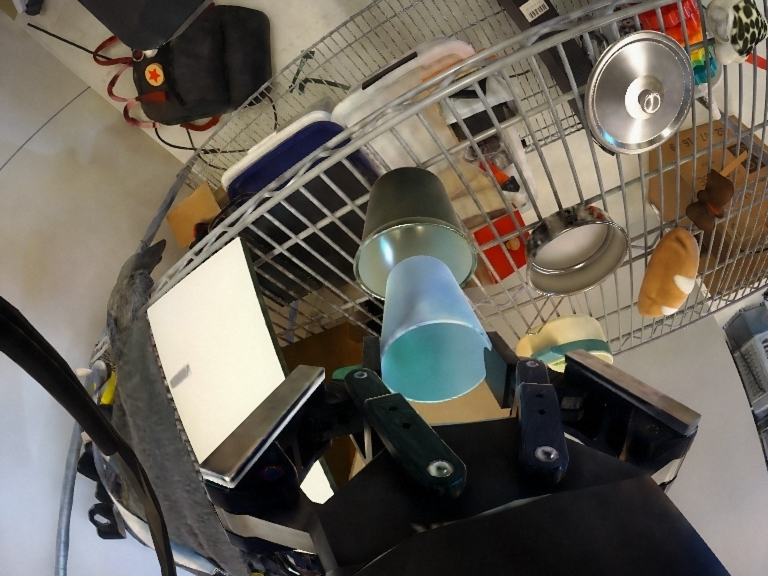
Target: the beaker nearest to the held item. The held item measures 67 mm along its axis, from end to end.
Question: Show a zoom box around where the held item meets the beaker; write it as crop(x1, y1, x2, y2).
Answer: crop(220, 160, 540, 480)
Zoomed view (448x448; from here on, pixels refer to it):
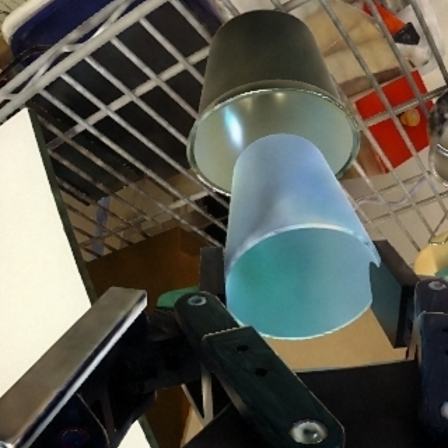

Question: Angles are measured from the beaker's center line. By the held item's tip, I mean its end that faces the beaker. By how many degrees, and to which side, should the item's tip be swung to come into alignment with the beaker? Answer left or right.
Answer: 3 degrees, right

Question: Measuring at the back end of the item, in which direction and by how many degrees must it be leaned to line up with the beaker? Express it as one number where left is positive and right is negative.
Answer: +3°

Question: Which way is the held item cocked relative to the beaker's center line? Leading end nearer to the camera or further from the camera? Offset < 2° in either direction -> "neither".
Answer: Further

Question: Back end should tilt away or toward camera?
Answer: away

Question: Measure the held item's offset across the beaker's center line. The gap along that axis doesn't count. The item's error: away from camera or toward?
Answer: Away from the camera.

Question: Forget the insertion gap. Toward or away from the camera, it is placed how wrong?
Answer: Too far away from the camera
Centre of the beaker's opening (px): (274,153)
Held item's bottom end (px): (279,173)
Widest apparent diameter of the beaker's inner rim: 167 px
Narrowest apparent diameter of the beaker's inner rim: 108 px
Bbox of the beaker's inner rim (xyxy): [190, 91, 356, 200]
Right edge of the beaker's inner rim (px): (357,144)
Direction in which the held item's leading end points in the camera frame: [-0.04, -0.54, 0.84]
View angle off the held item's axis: 33°
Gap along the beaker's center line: 8 mm
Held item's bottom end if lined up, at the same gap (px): (275,167)
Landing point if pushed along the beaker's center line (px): (278,159)
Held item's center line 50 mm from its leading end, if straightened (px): (290,280)
